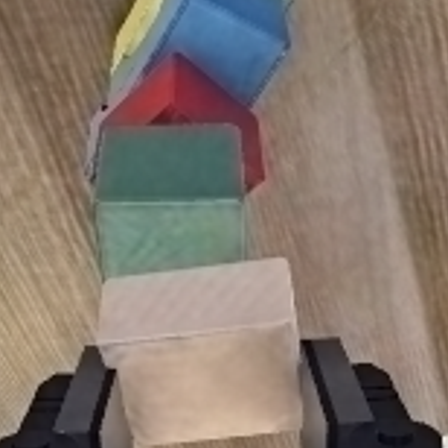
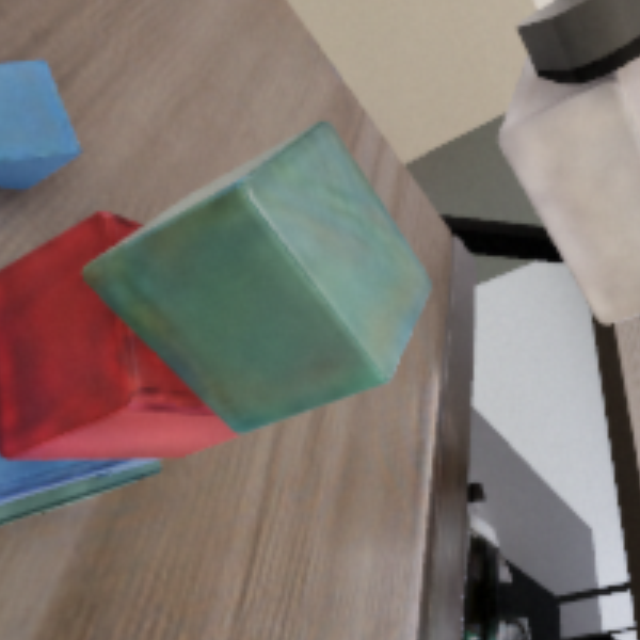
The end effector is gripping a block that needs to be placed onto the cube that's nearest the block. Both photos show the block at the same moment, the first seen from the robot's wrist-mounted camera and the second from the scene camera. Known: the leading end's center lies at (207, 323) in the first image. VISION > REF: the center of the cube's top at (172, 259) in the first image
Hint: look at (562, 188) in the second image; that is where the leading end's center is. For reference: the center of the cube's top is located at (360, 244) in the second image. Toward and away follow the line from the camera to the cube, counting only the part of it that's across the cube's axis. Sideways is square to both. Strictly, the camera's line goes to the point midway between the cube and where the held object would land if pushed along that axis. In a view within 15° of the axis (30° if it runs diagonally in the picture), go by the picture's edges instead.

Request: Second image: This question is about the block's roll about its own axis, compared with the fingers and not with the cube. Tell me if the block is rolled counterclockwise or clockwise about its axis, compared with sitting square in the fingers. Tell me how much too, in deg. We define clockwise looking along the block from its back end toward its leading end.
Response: counterclockwise, 8 degrees
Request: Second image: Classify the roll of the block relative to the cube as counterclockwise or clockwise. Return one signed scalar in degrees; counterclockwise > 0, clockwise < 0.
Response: 8
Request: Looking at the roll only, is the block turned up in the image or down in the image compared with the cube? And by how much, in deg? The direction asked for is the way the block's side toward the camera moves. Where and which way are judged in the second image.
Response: down, 8 degrees
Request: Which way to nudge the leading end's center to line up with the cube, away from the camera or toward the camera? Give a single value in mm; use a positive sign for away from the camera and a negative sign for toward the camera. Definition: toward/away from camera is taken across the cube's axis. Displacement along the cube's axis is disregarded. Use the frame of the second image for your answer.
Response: -10
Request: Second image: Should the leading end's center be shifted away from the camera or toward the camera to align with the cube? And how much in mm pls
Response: toward, 10 mm
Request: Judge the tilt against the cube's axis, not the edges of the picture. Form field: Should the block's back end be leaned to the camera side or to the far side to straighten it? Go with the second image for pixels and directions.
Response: The back end should be leaned 6° to the far side.
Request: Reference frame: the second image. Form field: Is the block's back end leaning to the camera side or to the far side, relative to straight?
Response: The back end leans 6° to the camera side.
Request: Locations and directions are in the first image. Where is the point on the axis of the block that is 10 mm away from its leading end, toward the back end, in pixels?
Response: (208, 368)
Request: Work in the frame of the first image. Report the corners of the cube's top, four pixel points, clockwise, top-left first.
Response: (90, 202), (247, 197), (247, 311), (105, 316)
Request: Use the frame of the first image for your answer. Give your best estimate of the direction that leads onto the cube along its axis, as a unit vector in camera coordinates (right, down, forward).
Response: [-0.08, -0.57, 0.82]
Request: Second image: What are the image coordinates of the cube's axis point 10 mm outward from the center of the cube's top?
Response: (419, 217)
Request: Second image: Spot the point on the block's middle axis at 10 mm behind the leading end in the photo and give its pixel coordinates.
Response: (628, 160)
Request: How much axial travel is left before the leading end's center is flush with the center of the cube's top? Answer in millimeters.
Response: 28 mm
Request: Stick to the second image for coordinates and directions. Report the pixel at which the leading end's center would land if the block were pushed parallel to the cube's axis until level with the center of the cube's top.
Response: (401, 260)
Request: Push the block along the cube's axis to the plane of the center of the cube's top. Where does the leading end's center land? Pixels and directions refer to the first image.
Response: (204, 226)
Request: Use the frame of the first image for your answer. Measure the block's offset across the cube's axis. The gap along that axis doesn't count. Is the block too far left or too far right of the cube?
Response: right
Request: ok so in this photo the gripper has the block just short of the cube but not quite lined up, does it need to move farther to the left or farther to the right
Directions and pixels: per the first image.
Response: farther to the left
